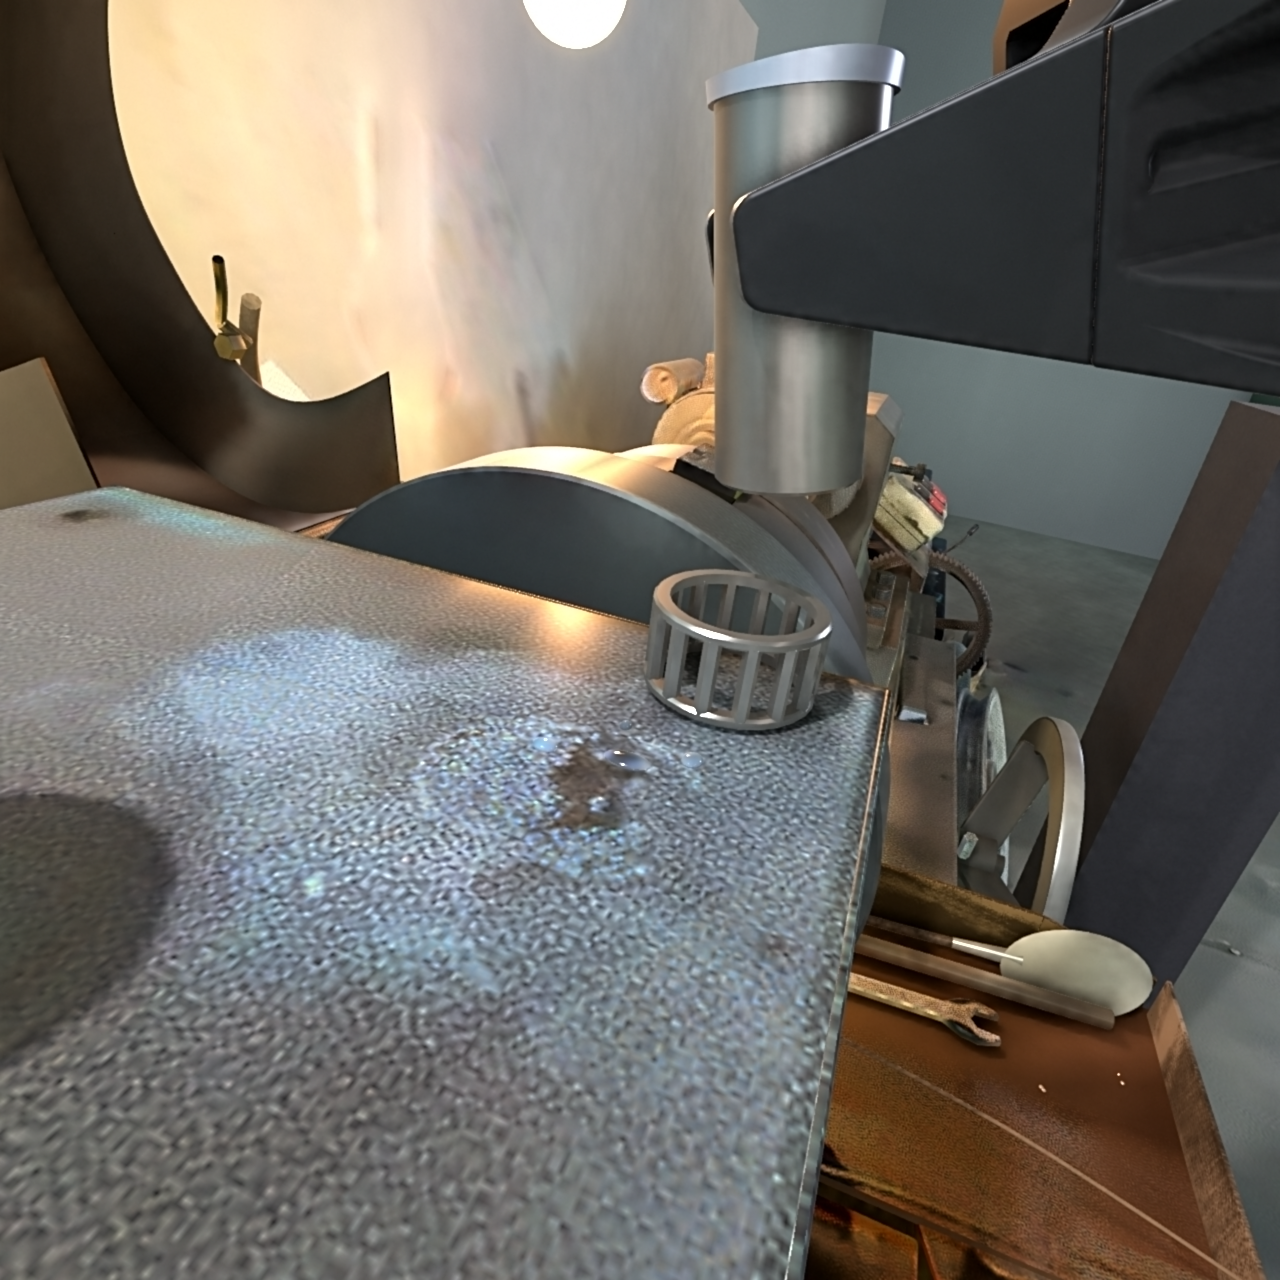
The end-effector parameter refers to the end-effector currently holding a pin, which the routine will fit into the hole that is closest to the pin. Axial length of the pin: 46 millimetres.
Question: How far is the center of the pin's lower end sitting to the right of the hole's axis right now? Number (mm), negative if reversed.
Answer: 2.5

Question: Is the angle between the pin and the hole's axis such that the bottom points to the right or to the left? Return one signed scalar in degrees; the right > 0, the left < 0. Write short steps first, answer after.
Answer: Bottom at (786, 477)
30 mm back along its center line: (796, 230)
If it were straight, that would be at (836, 232)
The difference has a component of 39.2 px to the left
At about 8.4 px/mm, that's 39.2 / 8.4 = 4.7 mm
Its top leans asin(4.7 / 30) = 9° that way, so its bottom points to the right
Answer: 9

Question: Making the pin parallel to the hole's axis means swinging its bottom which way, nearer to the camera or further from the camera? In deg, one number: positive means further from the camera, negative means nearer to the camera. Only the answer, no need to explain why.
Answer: -2

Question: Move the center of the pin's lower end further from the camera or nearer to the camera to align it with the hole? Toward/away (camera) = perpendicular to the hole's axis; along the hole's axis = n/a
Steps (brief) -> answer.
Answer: Bottom at (786, 477), hole at (743, 602)
Gap along the axis ≈ 15.9 mm
Pushed straight in, it lands at (765, 583)
Its miss has a component of 22.3 px further from the camera
Scale that way ≈ 2.57 px/mm
Offset = 22.3 / 2.57 = 8.7 mm
Answer: nearer
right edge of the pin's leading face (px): (861, 478)
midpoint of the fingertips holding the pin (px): (724, 267)
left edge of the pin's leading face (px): (715, 476)
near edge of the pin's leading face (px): (784, 498)
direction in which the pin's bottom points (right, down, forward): [0.05, 0.89, 0.45]
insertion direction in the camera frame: [-0.11, 0.89, 0.44]
